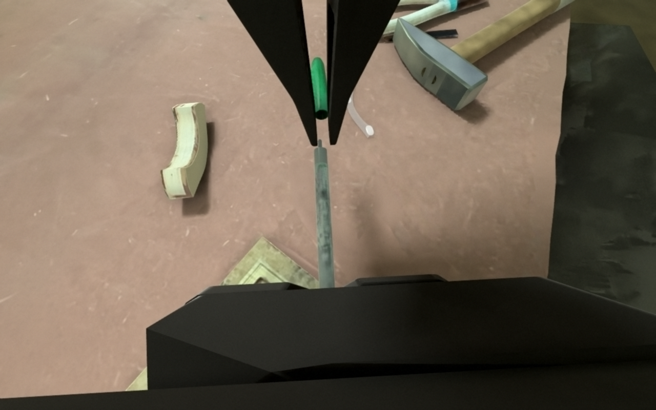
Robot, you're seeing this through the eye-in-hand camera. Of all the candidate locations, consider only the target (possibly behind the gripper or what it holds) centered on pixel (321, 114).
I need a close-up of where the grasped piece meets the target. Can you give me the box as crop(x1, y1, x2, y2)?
crop(280, 80, 390, 190)
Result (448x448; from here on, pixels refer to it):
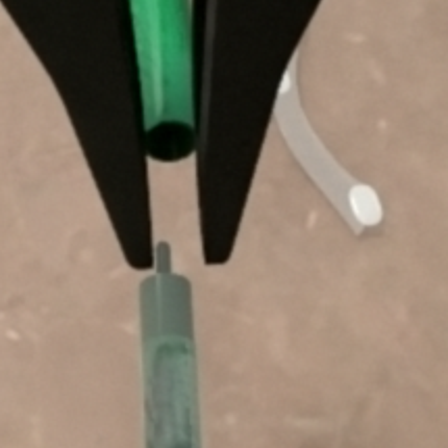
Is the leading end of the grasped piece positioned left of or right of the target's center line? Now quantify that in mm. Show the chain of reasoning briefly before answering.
Leading end at (162, 242), target at (169, 141)
Gap along the axis ≈ 18.3 mm
Pushed straight in, it lands at (155, 139)
Its miss has a component of 14.3 px left
Scale that way ≈ 6.84 px/mm
Offset = 14.3 / 6.84 = 2.1 mm
Answer: left, 2.1 mm
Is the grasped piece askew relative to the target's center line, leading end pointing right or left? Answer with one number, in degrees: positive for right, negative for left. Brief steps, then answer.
Leading end at (162, 242)
20 mm back along its center line: (169, 372)
If it were straight, that would be at (171, 367)
The difference has a component of 3.3 px left
At about 7.58 px/mm, that's 3.3 / 7.58 = 0.4 mm
Its tail end leans asin(0.4 / 20) = 1° that way, so its leading end points right
Answer: 1
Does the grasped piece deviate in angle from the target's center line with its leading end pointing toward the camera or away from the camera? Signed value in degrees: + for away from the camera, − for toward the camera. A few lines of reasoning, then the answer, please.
Leading end at (162, 242)
20 mm back along its center line: (169, 372)
If it were straight, that would be at (171, 367)
The difference has a component of 5.2 px away from the camera
At about 3.88 px/mm, that's 5.2 / 3.88 = 1.3 mm
Its tail end leans asin(1.3 / 20) = 4° that way, so its leading end points toward the camera
Answer: -4
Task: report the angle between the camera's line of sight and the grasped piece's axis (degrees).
56°
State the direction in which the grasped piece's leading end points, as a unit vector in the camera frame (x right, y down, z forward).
[-0.05, -0.95, 0.32]
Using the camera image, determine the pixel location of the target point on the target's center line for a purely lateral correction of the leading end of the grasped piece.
(177, 244)
